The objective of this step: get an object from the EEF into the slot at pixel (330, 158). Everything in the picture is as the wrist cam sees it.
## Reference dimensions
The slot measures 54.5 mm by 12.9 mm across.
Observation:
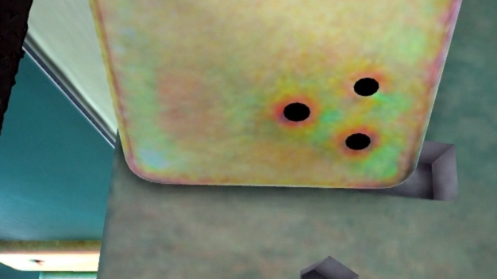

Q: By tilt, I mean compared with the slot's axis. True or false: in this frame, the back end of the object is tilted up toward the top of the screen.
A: True
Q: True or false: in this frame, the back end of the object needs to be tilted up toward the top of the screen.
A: False
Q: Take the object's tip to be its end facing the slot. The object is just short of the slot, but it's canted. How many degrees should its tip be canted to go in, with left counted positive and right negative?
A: +11°
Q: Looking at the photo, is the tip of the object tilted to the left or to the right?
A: To the right.
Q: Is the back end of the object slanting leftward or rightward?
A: It slants leftward.
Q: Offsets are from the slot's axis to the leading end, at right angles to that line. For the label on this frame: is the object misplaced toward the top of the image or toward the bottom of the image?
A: Bottom
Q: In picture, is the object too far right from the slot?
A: No
